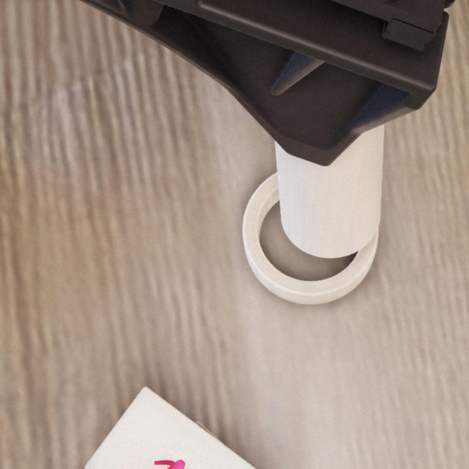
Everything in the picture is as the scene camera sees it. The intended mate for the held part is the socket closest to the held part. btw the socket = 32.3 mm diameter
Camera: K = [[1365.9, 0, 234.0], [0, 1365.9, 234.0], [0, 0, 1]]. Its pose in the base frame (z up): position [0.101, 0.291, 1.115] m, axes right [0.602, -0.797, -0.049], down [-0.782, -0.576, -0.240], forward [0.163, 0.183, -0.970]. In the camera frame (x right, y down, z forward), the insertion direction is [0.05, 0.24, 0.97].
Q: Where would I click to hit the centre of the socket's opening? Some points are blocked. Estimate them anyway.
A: [310, 228]
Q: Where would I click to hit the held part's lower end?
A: [330, 214]
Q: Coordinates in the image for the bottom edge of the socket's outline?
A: [310, 282]
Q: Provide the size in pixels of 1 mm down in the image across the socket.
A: 3.1
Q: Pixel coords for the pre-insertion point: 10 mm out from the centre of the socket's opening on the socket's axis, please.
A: [310, 220]
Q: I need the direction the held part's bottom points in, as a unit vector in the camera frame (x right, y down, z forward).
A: [0.07, 0.49, 0.87]
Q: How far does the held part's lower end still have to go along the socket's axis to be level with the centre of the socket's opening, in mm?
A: Can't tell exactly from nearly end-on: about 0 to 39 mm. A side view would help.
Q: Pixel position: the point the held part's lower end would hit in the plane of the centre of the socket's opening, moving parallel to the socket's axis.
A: [329, 222]
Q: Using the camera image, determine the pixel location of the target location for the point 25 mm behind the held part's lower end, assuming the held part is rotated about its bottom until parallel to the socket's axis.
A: [332, 192]
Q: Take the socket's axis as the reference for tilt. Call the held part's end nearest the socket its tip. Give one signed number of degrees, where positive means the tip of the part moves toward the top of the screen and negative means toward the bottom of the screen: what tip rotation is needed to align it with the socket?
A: 16
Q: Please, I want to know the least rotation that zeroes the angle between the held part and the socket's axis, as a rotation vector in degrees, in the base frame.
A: [10, -12, 0]
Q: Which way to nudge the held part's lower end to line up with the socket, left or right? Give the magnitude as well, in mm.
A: Left, 6.1 mm
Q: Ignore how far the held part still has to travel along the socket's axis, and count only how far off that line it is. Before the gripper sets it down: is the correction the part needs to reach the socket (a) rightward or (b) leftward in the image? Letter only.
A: b
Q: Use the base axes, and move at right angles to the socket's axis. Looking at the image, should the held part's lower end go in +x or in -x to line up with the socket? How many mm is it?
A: -x, 5.2 mm
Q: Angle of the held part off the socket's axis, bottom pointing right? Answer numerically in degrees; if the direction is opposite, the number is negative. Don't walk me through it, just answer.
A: +1
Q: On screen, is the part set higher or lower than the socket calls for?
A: higher
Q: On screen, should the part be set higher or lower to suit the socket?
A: lower
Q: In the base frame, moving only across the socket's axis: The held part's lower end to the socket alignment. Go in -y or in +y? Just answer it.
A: +y
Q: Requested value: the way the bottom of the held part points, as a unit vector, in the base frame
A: [-0.20, -0.18, -0.96]
